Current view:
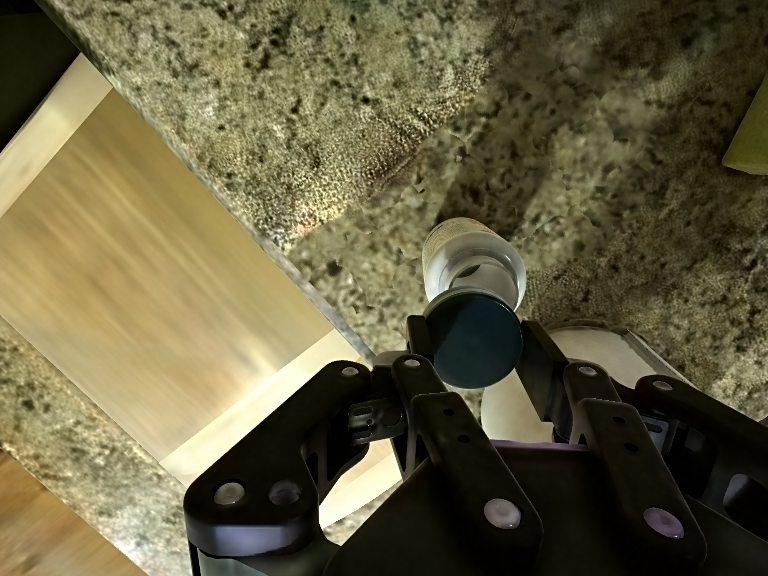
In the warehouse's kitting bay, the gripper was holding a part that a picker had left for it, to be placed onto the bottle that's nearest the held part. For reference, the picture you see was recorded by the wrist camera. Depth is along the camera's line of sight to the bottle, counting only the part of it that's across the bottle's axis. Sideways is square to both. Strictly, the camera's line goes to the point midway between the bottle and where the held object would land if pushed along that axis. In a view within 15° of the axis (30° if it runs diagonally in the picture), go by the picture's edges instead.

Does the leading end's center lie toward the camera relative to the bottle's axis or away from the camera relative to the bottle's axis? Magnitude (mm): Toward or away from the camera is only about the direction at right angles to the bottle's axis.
Away, 5 mm
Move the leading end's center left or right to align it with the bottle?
Right
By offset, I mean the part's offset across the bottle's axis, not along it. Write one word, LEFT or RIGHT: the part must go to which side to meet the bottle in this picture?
RIGHT
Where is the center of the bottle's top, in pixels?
(482, 296)
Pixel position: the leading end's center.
(466, 331)
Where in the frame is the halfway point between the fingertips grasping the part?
(468, 339)
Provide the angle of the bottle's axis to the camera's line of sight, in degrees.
19°
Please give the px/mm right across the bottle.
2.3
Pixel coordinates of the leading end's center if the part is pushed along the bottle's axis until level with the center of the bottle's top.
(461, 317)
